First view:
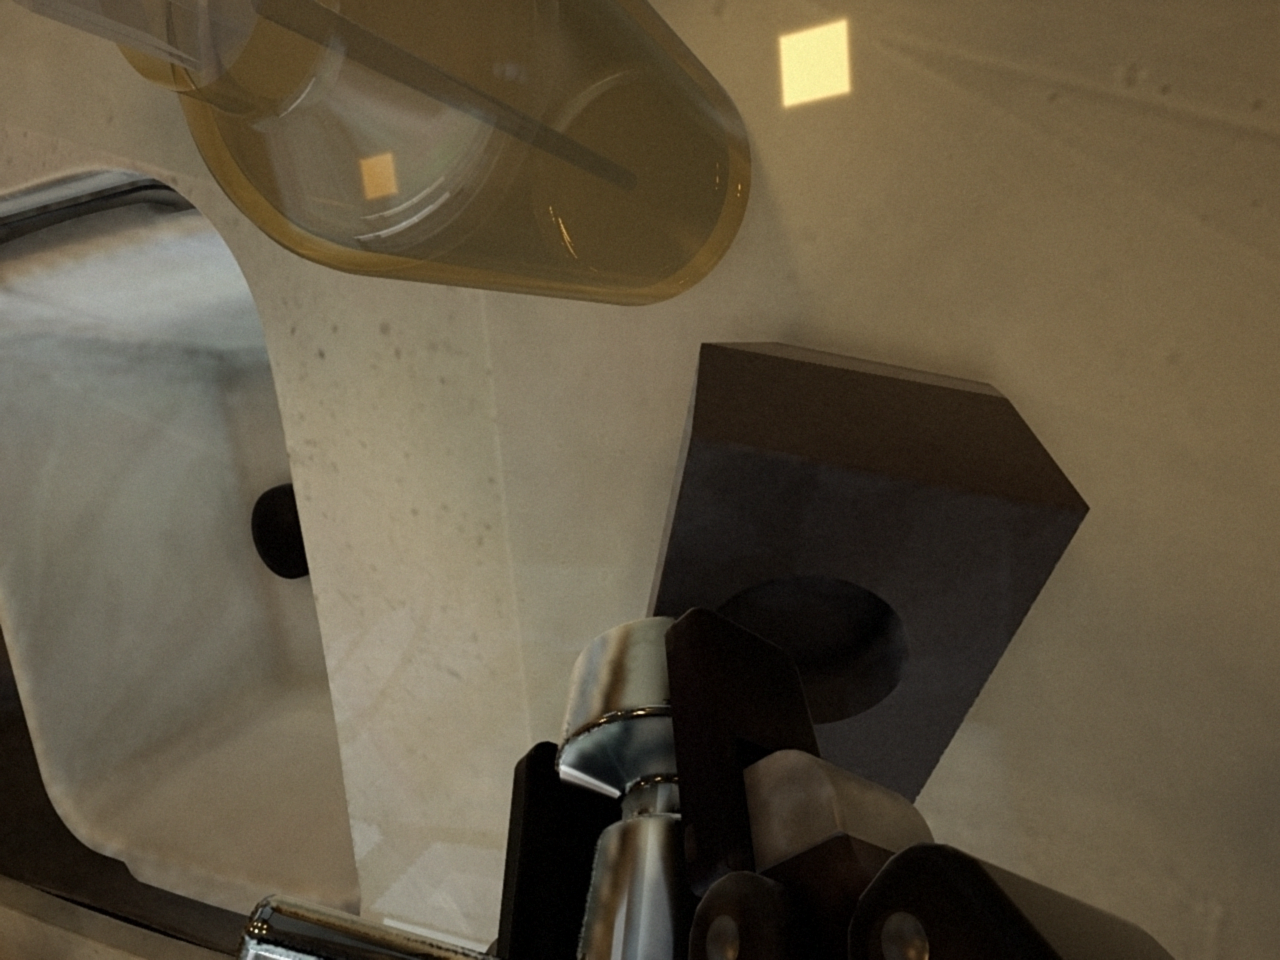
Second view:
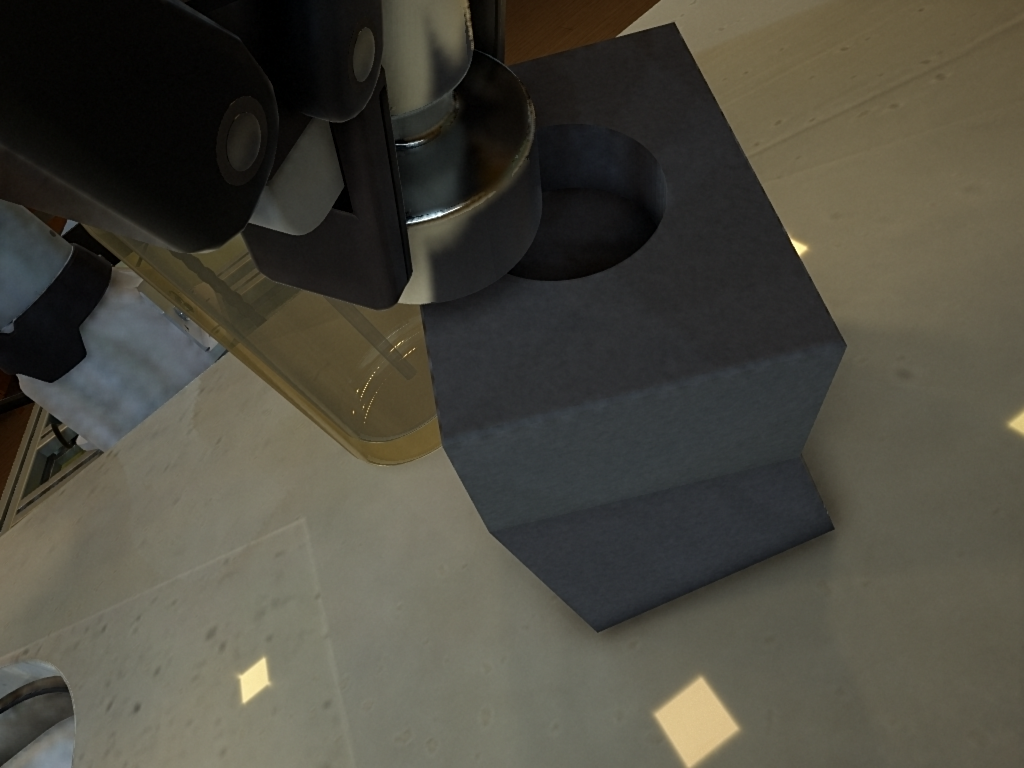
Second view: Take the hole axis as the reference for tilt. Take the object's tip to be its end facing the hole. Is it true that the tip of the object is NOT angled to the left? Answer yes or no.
no
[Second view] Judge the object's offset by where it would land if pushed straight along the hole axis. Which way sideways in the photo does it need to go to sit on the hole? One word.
right
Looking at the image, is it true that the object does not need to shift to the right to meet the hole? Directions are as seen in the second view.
No
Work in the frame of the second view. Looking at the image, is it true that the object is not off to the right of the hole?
Yes
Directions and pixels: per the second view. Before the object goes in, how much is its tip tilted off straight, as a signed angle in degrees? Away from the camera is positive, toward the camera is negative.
+3°
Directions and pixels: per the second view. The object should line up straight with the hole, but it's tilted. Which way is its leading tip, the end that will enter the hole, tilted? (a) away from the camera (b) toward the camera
a
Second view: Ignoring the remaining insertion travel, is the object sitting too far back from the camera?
No.
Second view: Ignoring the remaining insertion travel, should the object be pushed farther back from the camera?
Yes.
